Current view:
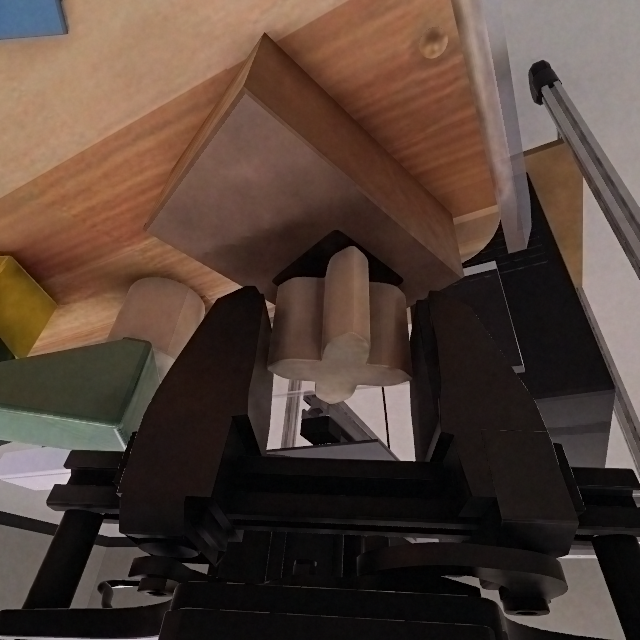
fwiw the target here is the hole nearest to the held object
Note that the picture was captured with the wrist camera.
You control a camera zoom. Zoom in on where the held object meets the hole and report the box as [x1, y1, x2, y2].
[170, 70, 460, 360]
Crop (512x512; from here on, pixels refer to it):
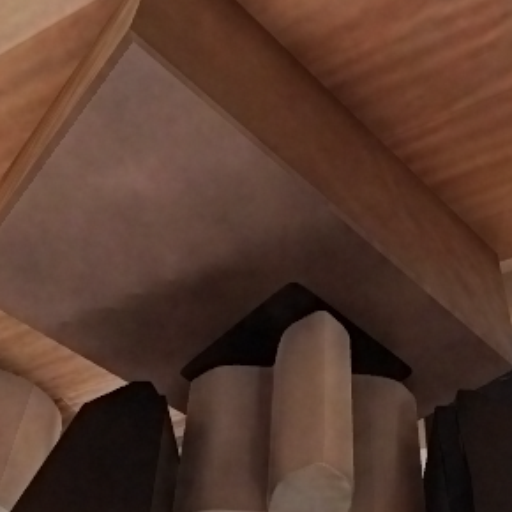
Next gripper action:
Turn the held object 8 degrees counterclockwise, as seen from its rear end. Shift the held object 1 mm left and 2 mm towards the camera. Then slide it straight in.
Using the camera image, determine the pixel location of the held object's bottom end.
(303, 390)
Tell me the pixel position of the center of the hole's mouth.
(294, 372)
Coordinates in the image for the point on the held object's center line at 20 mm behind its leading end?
(300, 506)
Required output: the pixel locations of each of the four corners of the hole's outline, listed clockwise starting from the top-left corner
(175, 373), (293, 277), (417, 371), (295, 445)
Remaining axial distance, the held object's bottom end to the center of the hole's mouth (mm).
2 mm
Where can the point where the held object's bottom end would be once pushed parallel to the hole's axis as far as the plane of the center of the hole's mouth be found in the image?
(303, 379)
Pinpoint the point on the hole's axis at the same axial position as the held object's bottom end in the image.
(293, 383)
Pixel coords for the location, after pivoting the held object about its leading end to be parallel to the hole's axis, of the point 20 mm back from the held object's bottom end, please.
(298, 505)
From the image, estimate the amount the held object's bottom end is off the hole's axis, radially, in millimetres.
2 mm
